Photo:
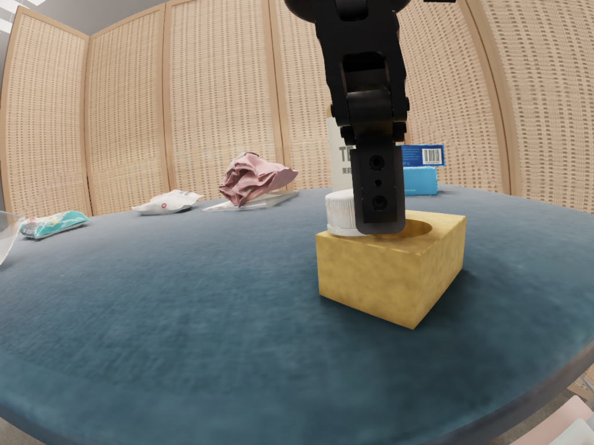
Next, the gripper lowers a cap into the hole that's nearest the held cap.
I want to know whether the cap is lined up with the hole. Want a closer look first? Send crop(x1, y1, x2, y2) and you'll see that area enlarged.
crop(240, 120, 500, 380)
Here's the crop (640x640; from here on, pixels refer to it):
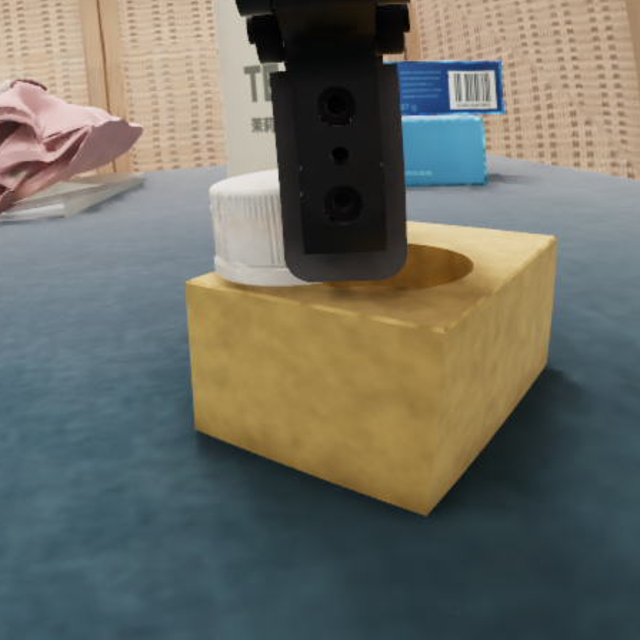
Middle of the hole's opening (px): (381, 263)
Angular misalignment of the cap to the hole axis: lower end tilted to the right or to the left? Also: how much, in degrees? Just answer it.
Right, 4°
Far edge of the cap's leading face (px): (306, 241)
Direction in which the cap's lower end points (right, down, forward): [0.15, 0.97, 0.20]
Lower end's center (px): (302, 260)
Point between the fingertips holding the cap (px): (344, 218)
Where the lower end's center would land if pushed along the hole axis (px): (302, 267)
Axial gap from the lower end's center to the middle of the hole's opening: 1.5 mm
